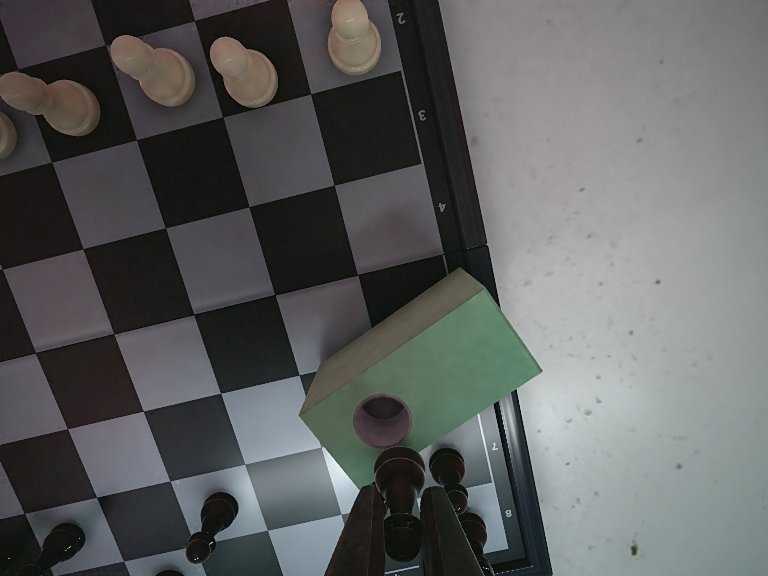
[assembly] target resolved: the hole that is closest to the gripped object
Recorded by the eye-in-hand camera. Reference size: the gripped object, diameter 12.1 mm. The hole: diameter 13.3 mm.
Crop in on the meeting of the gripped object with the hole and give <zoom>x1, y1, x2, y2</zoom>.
<zoom>240, 286, 530, 576</zoom>
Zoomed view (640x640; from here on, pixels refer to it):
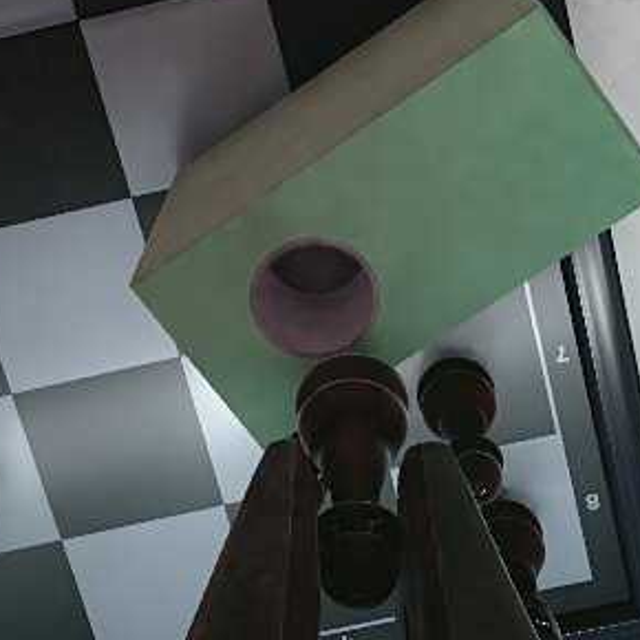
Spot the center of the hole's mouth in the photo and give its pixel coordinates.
(314, 298)
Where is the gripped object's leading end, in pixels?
(351, 395)
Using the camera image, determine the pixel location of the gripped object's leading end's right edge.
(408, 394)
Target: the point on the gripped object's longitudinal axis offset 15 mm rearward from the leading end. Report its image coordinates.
(356, 519)
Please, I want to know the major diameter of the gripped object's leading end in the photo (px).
113
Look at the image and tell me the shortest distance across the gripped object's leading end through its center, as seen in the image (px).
85
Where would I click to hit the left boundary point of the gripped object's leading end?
(295, 395)
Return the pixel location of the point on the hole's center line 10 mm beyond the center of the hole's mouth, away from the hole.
(314, 346)
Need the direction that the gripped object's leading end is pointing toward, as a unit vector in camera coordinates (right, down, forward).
[0.00, -0.39, 0.92]
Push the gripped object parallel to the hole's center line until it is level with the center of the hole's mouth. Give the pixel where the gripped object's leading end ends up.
(350, 366)
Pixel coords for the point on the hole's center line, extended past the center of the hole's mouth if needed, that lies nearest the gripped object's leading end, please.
(314, 324)
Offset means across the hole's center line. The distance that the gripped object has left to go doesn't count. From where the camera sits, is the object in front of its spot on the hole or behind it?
behind
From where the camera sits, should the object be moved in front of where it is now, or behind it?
in front
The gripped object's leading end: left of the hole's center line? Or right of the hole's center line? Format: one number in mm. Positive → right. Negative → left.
3.8
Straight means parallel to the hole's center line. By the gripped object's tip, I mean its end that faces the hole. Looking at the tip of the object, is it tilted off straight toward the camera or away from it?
Toward
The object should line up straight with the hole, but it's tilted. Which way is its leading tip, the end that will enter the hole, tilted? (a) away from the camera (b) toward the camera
b
